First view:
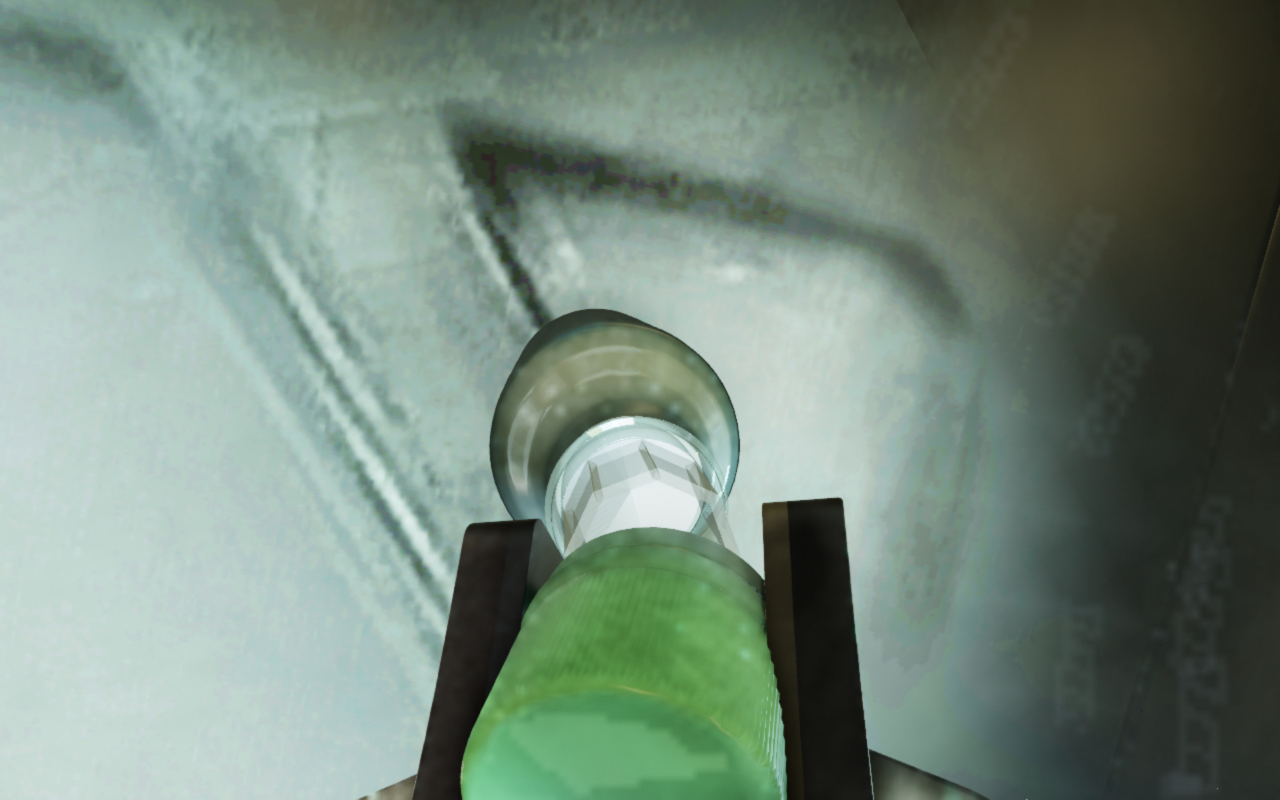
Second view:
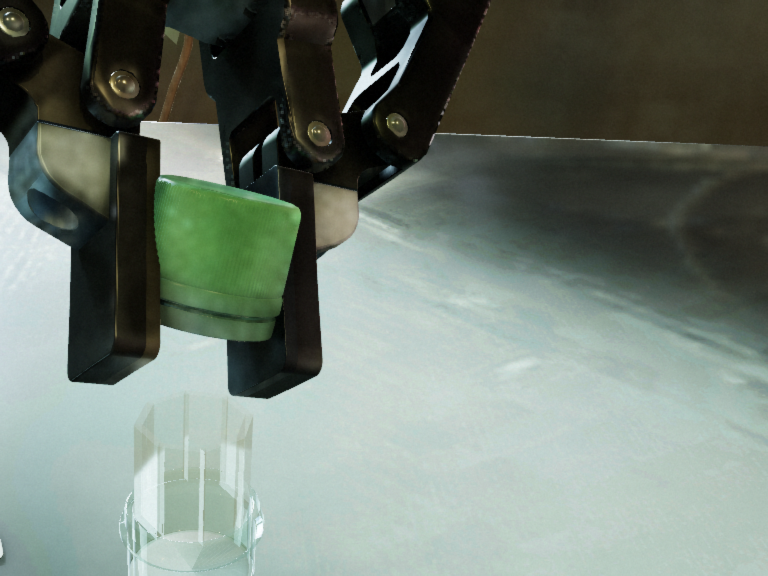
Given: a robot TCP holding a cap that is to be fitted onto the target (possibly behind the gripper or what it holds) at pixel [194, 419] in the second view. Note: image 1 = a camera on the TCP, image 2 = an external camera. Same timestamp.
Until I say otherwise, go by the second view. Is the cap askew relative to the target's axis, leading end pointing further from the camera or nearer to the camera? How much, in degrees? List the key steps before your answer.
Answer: If it were straight, the cap would be seen about 63° from end-on
It's seen about 80° from end-on
Its rear end leans 80 - 63 = 17° further from the camera, so its leading end points nearer to the camera
So: Nearer, 17°

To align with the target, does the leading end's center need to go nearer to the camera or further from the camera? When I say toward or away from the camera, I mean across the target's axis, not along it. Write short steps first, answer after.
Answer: The second view: leading end at [199, 321], target at [194, 419]
The first view: leading end at [660, 638], target at [653, 555]
Let g be the gap along the axis, d the offset away from the second view's camera, and s the offset to the right in the second view
s ≈ 0.6 mm
In the second view it looks 16.6 mm out along the axis: 0.85 g + 0.53 d = 16.6
In the first view it looks 7.7 mm out along the axis: 0.31 g + 0.81 d - 0.5 s = 7.7
Solving: g = 17.6 mm, d = 3.2 mm
So: Nearer

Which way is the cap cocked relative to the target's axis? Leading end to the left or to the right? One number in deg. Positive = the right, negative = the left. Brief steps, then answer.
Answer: Leading end at [199, 321]
20 mm back along its center line: [226, 206]
If it were straight, that would be at [201, 211]
The difference has a component of 25.1 px to the right
At about 6.13 px/mm, that's 25.1 / 6.13 = 4.1 mm
Its rear end leans asin(4.1 / 20) = 12° that way, so its leading end points to the left
So: -12

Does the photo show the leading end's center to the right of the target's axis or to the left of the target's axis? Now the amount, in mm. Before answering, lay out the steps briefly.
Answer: Leading end at [199, 321], target at [194, 419]
Gap along the axis ≈ 17.6 mm
Pushed straight on, it lands at [198, 410]
Its miss has a component of 3.2 px to the right
Scale that way ≈ 5.78 px/mm
Offset = 3.2 / 5.78 = 0.6 mm
So: Right, 0.6 mm
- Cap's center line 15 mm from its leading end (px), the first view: [634, 746]
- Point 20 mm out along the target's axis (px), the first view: [676, 618]
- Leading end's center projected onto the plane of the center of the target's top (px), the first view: [642, 579]
